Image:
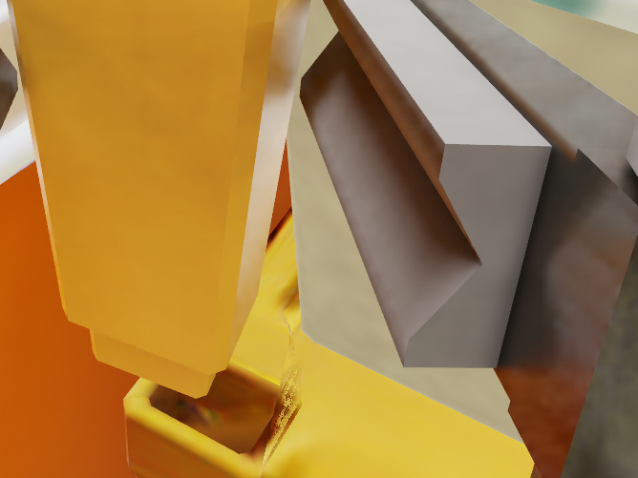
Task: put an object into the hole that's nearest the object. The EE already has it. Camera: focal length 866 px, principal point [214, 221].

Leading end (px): [161, 347]
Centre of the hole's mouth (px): [213, 402]
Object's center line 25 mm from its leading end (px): [161, 286]
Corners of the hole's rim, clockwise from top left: [182, 350], [282, 401], [246, 459], [143, 402]
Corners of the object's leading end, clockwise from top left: [121, 296], [231, 337], [204, 401], [89, 357]
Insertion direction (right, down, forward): [-0.04, 0.69, 0.72]
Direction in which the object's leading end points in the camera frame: [-0.05, 0.58, 0.81]
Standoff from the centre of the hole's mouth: 21.9 mm
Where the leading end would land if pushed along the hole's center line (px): [161, 402]
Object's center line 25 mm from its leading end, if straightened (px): [161, 271]
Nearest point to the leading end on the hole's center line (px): [217, 347]

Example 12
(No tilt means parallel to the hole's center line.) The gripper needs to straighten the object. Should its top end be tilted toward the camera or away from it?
away

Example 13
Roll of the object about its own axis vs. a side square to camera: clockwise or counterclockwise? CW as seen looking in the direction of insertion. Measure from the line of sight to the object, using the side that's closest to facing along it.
Clockwise

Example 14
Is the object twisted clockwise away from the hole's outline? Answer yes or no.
No

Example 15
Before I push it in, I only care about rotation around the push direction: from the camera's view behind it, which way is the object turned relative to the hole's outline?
Counterclockwise

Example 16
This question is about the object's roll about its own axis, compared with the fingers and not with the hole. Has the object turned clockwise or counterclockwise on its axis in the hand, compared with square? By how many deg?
23° clockwise

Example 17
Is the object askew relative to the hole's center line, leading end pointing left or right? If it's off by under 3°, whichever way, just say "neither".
neither

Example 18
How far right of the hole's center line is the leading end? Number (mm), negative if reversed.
-12.0

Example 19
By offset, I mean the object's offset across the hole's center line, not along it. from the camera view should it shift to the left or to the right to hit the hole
to the right
